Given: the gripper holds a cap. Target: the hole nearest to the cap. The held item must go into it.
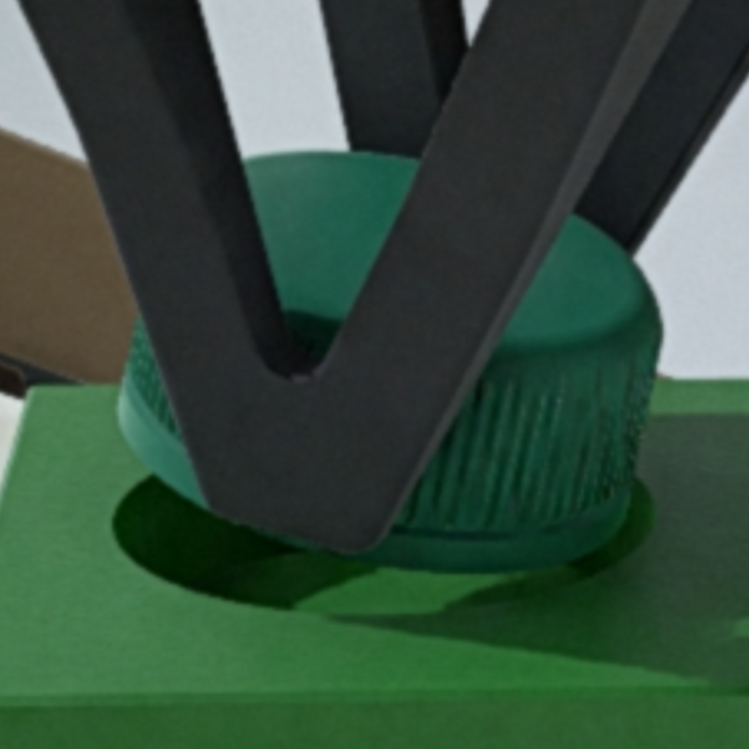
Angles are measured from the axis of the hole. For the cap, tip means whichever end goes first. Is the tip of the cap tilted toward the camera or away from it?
away
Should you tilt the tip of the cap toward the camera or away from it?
toward
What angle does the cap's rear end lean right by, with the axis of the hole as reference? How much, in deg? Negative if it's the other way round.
+13
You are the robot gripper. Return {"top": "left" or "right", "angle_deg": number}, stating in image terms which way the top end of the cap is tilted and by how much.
{"top": "right", "angle_deg": 13}
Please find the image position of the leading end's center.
(375, 452)
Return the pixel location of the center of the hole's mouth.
(385, 513)
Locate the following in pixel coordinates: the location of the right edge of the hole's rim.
(656, 506)
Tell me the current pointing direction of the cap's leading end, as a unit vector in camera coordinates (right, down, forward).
[-0.23, 0.86, 0.45]
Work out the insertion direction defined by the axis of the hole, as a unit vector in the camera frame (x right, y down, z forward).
[-0.01, 0.92, 0.40]
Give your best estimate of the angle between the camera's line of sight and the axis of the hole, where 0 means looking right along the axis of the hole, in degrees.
69°
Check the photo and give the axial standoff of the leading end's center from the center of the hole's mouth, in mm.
5.4 mm
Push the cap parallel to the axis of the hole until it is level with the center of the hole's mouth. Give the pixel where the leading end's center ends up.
(377, 513)
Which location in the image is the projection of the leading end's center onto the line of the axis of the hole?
(383, 453)
